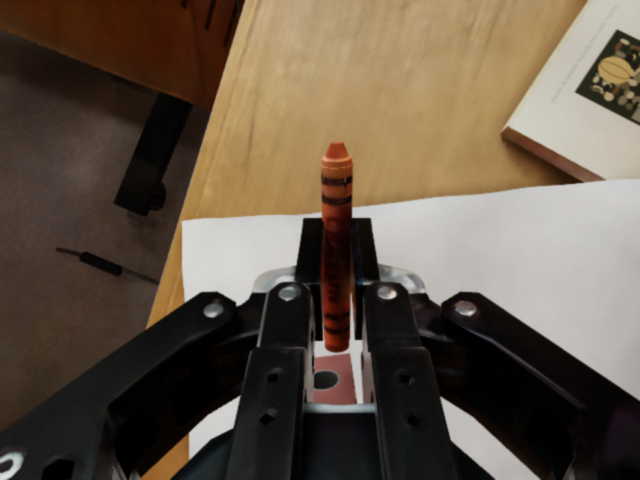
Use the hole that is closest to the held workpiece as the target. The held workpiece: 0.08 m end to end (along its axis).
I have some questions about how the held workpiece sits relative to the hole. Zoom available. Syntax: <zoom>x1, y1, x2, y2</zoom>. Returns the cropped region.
<zoom>260, 250, 420, 410</zoom>
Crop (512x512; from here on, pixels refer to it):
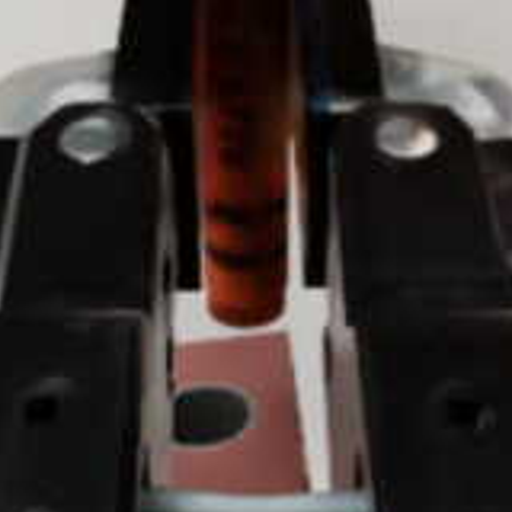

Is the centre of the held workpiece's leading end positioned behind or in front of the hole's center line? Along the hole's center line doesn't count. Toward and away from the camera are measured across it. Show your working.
Leading end at (246, 309), hole at (202, 416)
Gap along the axis ≈ 18.7 mm
Pushed straight in, it lands at (264, 424)
Its miss has a component of 19.2 px toward the viewer
Scale that way ≈ 5.67 px/mm
Offset = 19.2 / 5.67 = 3.4 mm
So: in front

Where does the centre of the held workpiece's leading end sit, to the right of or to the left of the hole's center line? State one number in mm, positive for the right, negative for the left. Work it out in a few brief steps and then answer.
Leading end at (246, 309), hole at (202, 416)
Gap along the axis ≈ 18.7 mm
Pushed straight in, it lands at (264, 424)
Its miss has a component of 59.6 px to the right
Scale that way ≈ 7.78 px/mm
Offset = 59.6 / 7.78 = 7.7 mm
So: 7.7

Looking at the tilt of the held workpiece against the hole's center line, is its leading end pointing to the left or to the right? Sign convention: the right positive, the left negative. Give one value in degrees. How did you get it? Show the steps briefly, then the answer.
Leading end at (246, 309)
30 mm back along its center line: (245, 100)
If it were straight, that would be at (213, 101)
The difference has a component of 31.5 px to the right
At about 8.91 px/mm, that's 31.5 / 8.91 = 3.5 mm
Its tail end leans asin(3.5 / 30) = 7° that way, so its leading end points to the left
So: -7
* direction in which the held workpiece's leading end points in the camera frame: [0.02, 0.89, 0.45]
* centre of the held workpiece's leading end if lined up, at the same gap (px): (182, 302)
